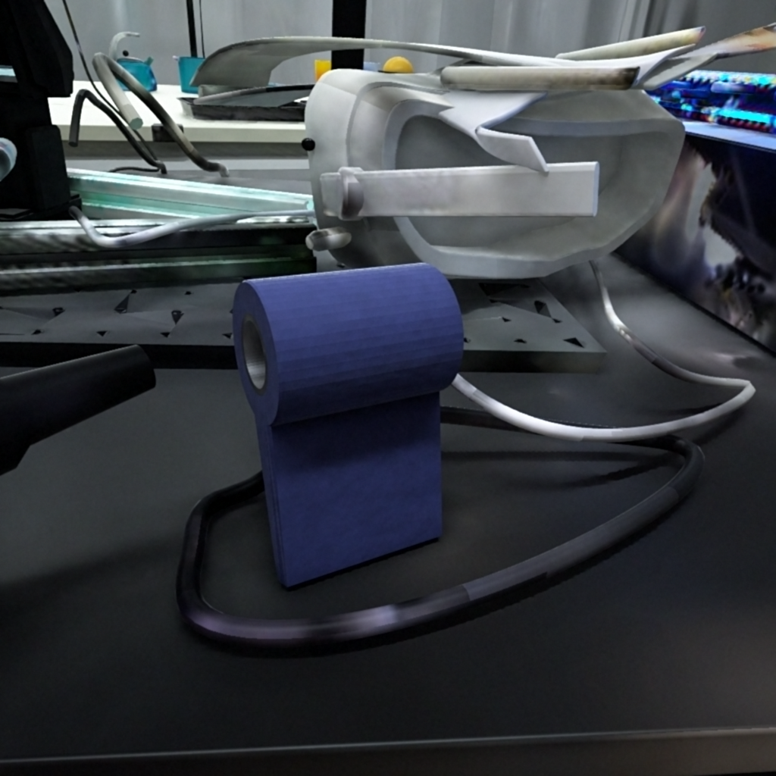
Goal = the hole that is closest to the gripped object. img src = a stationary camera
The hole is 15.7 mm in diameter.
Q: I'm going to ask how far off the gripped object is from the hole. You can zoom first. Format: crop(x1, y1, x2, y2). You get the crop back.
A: crop(0, 100, 460, 560)
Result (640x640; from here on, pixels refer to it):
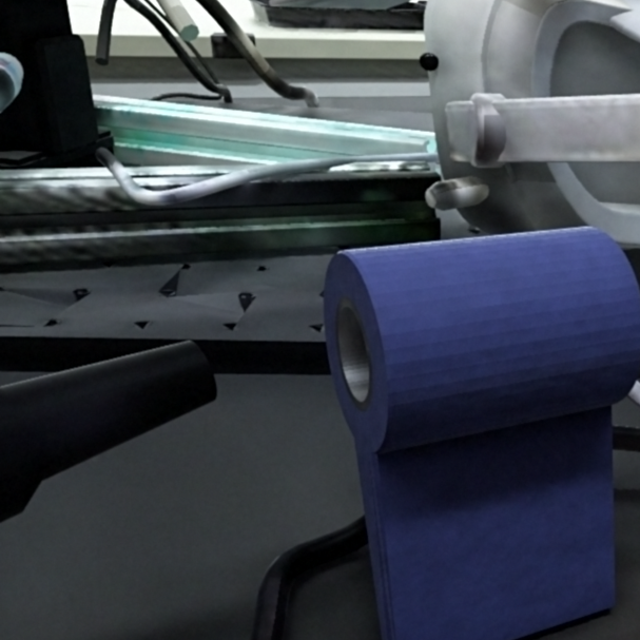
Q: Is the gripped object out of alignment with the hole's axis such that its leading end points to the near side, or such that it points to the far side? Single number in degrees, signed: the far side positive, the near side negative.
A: 11
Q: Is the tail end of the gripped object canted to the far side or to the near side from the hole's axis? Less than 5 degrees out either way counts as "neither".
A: Near side
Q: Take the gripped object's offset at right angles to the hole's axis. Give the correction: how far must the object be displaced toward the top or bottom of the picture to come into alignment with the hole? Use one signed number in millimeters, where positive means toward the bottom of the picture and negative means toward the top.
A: +1 mm
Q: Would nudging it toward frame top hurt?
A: Yes
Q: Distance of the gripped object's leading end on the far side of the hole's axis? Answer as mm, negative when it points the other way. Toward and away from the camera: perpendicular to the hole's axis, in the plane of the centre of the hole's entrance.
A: 3
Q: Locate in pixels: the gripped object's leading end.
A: [201, 370]
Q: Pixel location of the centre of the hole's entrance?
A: [353, 354]
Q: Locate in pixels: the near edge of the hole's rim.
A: [366, 352]
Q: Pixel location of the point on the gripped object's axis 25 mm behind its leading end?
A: [30, 433]
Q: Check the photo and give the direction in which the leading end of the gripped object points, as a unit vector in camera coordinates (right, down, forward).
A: [0.72, -0.37, 0.59]
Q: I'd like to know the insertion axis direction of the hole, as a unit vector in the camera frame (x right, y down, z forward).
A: [0.87, -0.17, 0.45]
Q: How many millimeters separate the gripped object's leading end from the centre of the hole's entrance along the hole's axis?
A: 23 mm
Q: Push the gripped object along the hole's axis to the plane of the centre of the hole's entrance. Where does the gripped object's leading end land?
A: [347, 349]
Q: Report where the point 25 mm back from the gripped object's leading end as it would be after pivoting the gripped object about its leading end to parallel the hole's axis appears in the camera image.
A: [16, 398]
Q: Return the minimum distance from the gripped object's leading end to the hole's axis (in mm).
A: 3 mm
